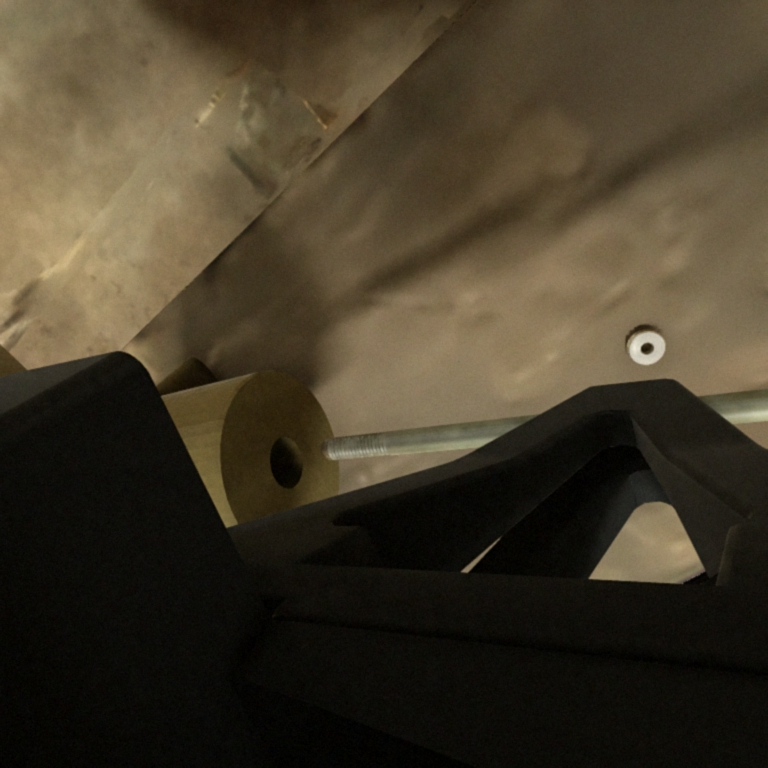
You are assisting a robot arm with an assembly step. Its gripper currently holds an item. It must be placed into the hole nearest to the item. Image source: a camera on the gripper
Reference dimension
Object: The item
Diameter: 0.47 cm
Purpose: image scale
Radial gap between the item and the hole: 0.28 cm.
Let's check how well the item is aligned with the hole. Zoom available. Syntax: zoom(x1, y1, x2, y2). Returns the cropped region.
zoom(220, 370, 420, 570)
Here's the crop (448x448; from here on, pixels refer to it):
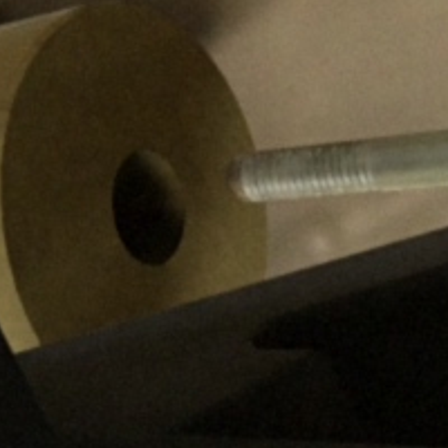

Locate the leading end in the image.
(230, 179)

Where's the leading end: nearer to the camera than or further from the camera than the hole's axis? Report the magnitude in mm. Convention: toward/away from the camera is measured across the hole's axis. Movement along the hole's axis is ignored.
7 mm further

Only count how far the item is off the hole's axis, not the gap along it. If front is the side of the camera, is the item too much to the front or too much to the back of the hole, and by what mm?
Too much to the back, 7 mm.

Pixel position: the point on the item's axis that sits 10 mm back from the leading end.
(323, 169)

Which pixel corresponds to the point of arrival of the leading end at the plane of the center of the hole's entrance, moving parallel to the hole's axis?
(196, 184)

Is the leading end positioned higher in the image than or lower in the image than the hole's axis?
higher

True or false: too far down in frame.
False

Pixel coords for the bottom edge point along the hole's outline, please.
(158, 265)

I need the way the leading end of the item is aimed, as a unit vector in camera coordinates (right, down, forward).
[-0.86, 0.13, 0.49]

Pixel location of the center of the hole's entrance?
(149, 207)

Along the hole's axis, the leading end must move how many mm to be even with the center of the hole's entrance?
4 mm

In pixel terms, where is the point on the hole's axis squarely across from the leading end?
(184, 202)

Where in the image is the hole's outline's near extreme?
(112, 213)

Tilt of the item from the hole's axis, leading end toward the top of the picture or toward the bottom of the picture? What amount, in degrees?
3 degrees up
